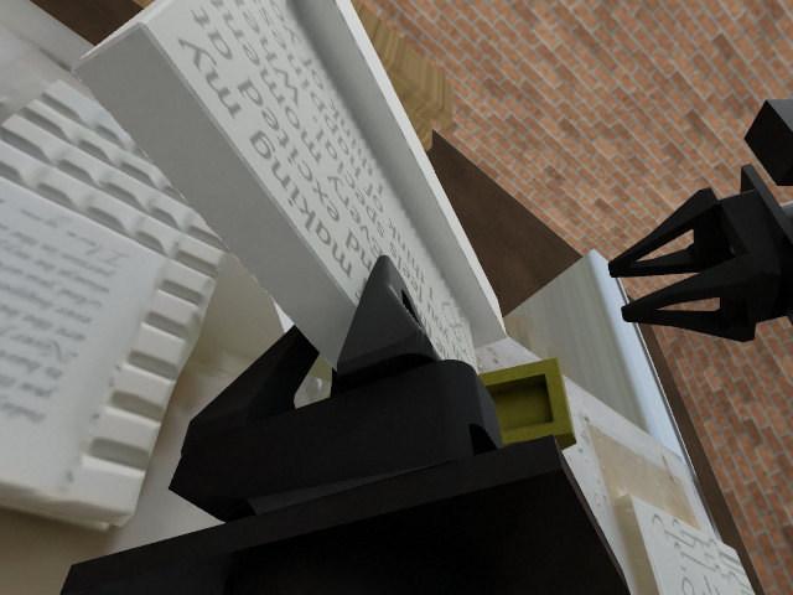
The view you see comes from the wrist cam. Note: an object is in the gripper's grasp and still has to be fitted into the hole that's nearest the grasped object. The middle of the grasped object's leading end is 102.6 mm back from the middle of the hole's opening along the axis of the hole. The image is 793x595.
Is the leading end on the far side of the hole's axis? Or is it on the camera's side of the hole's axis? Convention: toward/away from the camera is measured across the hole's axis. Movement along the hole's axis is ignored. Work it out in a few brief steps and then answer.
Leading end at [467, 330], hole at [514, 403]
Gap along the axis ≈ 102.6 mm
Pushed straight in, it lands at [512, 407]
Its miss has a component of 1.9 px towards the camera
Scale that way ≈ 1.17 px/mm
Offset = 1.9 / 1.17 = 1.6 mm
Answer: Camera's side
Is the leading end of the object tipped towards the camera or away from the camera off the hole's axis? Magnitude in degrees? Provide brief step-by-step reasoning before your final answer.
If it were straight, the object would be seen about 41° from end-on
It's seen about 46° from end-on
Its back end leans 46 - 41 = 5° away from the camera, so its leading end points towards the camera
Answer: 5 degrees towards
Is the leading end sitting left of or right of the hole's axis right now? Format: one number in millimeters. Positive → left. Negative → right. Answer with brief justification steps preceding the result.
Leading end at [467, 330], hole at [514, 403]
Gap along the axis ≈ 102.6 mm
Pushed straight in, it lands at [512, 407]
Its miss has a component of 3.8 px left
Scale that way ≈ 1.32 px/mm
Offset = 3.8 / 1.32 = 2.9 mm
Answer: 2.9
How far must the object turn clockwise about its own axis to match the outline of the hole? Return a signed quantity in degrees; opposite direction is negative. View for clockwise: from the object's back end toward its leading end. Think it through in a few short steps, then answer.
Across its leading end, its midline runs from [433, 342] to [502, 318]
Matched to the hole, that would run from [433, 339] to [502, 321]
So it's rolled about 6° counterclockwise
Answer: 6
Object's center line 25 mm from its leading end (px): [452, 304]
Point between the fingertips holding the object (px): [365, 282]
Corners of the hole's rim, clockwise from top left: [479, 387], [544, 373], [553, 421], [483, 434]
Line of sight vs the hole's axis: 32 degrees
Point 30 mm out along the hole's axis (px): [503, 383]
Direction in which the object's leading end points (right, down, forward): [0.44, 0.66, 0.60]
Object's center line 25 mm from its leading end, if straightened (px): [453, 307]
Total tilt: 5 degrees
